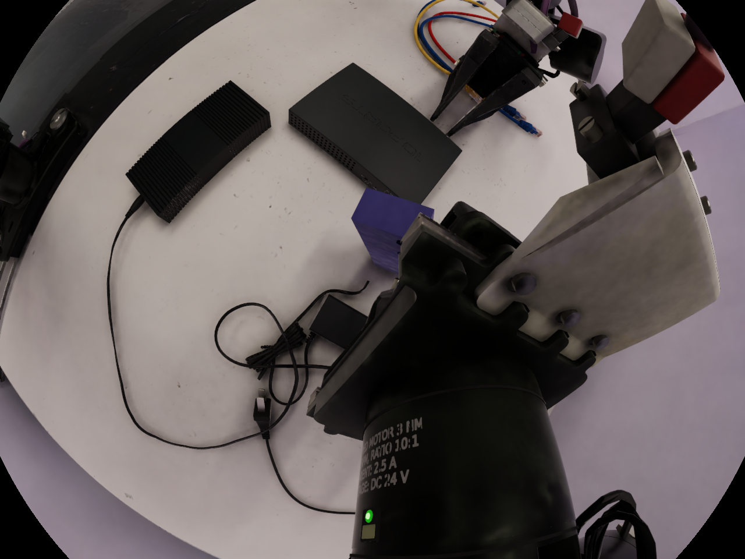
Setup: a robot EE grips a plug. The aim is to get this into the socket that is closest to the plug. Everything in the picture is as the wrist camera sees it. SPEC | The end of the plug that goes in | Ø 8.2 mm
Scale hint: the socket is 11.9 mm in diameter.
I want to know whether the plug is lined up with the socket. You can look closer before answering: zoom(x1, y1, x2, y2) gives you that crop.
zoom(360, 210, 460, 310)
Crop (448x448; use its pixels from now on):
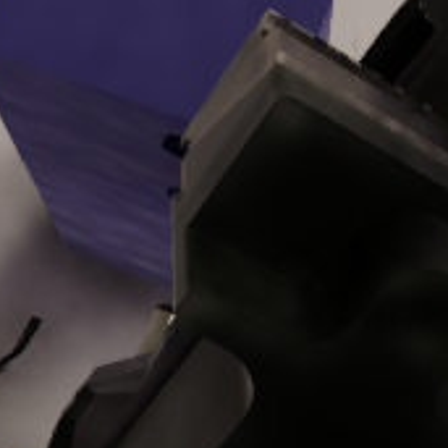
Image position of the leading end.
(174, 310)
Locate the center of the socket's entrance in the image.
(200, 205)
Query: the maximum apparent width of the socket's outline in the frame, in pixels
76
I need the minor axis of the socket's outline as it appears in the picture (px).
20
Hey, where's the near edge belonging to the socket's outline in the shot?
(204, 195)
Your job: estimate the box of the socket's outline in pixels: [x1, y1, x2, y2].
[166, 187, 236, 222]
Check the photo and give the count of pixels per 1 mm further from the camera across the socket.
1.7
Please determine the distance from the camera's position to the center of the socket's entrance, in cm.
20.1 cm
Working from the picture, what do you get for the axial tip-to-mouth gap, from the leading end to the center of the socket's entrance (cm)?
1.78
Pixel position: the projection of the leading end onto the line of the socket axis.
(157, 307)
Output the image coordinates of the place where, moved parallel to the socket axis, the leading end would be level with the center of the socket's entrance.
(218, 206)
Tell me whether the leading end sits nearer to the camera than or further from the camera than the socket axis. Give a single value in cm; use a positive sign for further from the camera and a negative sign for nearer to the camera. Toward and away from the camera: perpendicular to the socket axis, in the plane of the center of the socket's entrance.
-0.31
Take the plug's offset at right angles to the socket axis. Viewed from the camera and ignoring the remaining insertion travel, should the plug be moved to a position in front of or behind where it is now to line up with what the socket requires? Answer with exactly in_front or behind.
behind
